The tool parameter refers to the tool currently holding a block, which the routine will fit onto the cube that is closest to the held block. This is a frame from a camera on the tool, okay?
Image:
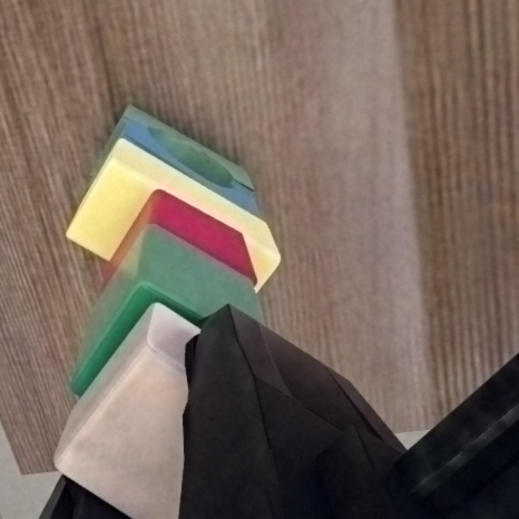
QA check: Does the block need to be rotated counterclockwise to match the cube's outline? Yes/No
Yes

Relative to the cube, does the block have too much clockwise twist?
Yes.

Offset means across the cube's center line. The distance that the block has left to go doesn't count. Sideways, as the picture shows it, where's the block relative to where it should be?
Too far right

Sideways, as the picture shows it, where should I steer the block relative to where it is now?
Further left

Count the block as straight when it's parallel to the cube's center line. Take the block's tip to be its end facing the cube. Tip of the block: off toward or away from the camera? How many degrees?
Away, 4°

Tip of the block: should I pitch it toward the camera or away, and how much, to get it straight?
Toward, 4°

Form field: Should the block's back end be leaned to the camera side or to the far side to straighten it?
The back end should be leaned 4° to the far side.

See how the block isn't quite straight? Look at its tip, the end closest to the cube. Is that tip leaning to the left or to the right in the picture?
Right

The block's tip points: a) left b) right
b

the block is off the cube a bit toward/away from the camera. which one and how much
away, 3 mm

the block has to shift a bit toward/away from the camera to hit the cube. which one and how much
toward, 3 mm
